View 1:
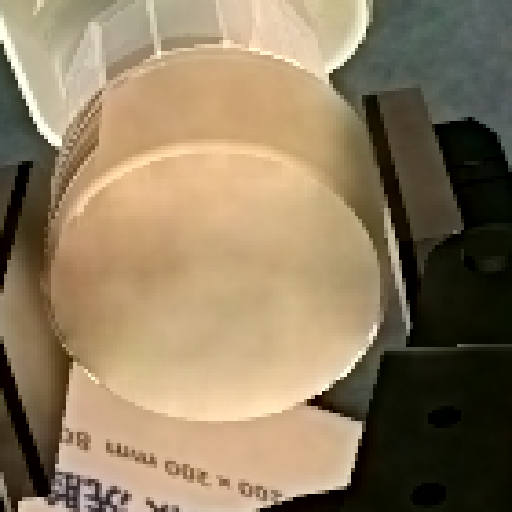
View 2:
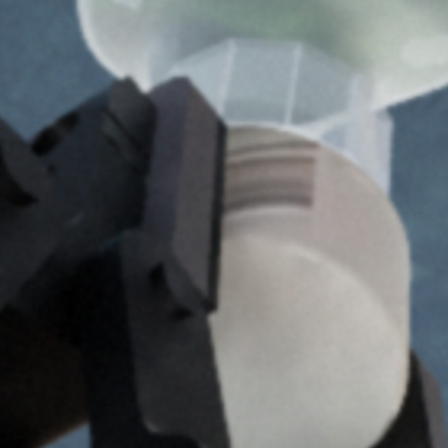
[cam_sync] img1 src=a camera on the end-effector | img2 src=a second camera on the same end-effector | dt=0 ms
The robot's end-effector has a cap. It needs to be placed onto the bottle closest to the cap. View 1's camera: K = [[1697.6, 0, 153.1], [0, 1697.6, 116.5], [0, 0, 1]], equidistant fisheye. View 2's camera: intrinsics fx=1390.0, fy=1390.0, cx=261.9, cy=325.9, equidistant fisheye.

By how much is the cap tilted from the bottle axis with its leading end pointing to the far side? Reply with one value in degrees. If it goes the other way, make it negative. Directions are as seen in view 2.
9
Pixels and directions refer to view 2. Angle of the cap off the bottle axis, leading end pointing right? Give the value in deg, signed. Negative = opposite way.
-1
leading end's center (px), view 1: (217, 194)
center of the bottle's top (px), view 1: (208, 157)
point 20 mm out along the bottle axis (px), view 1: (228, 263)
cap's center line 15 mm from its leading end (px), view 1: (215, 267)
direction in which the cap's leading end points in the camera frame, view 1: [0.04, -0.49, 0.87]
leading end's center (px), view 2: (246, 266)
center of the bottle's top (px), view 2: (254, 224)
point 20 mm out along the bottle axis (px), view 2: (234, 346)
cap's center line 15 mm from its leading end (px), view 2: (235, 347)
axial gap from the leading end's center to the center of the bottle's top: 7 mm
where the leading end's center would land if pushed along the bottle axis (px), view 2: (252, 225)
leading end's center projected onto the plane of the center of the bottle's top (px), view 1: (210, 159)
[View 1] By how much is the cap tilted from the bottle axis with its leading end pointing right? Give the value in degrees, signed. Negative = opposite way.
6
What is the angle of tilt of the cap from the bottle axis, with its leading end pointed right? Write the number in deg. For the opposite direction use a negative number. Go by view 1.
6
